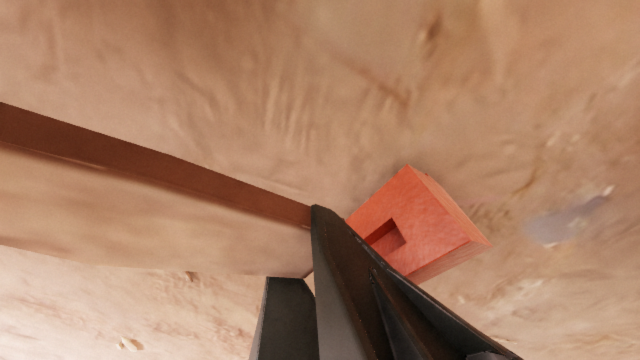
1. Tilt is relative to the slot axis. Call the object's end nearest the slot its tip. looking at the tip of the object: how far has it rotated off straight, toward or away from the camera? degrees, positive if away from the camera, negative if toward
-3°
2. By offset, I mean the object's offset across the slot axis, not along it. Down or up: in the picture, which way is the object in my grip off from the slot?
down
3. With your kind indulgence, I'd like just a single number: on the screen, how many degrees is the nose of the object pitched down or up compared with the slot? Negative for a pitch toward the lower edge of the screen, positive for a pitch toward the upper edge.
-3°
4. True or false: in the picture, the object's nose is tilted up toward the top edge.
False
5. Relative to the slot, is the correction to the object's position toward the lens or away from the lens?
Toward the lens
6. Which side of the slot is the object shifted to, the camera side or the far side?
The far side, 3 mm.
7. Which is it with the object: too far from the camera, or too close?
Too far from the camera, 3 mm.
